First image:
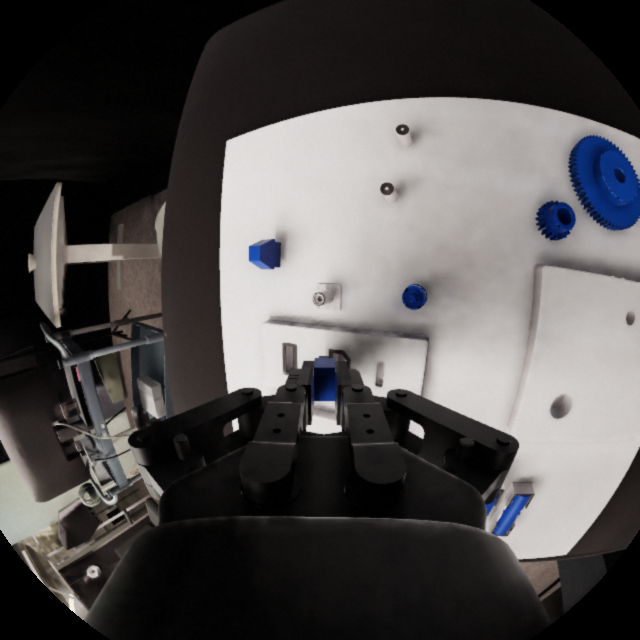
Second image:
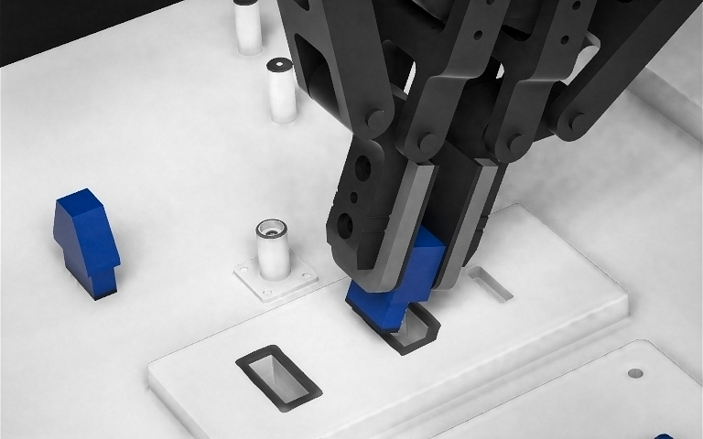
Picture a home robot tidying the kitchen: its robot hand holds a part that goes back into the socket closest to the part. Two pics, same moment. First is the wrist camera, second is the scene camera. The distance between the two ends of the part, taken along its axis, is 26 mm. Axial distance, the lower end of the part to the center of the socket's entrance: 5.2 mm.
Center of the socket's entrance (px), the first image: (338, 367)
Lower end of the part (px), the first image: (324, 368)
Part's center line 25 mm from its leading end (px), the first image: (324, 384)
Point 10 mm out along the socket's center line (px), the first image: (333, 372)
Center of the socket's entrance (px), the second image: (400, 321)
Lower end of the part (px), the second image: (374, 316)
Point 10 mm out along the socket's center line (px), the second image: (399, 290)
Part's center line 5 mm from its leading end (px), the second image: (380, 299)
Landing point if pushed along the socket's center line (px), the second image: (375, 331)
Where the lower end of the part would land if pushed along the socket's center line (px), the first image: (328, 365)
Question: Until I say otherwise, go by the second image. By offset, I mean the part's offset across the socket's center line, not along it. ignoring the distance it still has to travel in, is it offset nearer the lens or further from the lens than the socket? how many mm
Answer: nearer the lens, 3.8 mm
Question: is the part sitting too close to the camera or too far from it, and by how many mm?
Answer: too close to the camera, 3.8 mm
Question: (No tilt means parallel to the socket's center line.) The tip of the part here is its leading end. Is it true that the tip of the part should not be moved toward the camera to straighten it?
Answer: Yes
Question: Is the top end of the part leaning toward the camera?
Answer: No
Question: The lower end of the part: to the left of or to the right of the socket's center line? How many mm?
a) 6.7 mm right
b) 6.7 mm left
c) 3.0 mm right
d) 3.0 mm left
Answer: b
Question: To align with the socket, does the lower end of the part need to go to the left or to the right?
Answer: Right
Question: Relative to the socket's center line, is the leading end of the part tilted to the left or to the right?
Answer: Left
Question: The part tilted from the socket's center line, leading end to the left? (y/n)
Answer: Yes
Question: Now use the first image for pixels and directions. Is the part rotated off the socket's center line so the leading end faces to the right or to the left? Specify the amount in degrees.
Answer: Left, 23 degrees
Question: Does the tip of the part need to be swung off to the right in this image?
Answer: Yes.
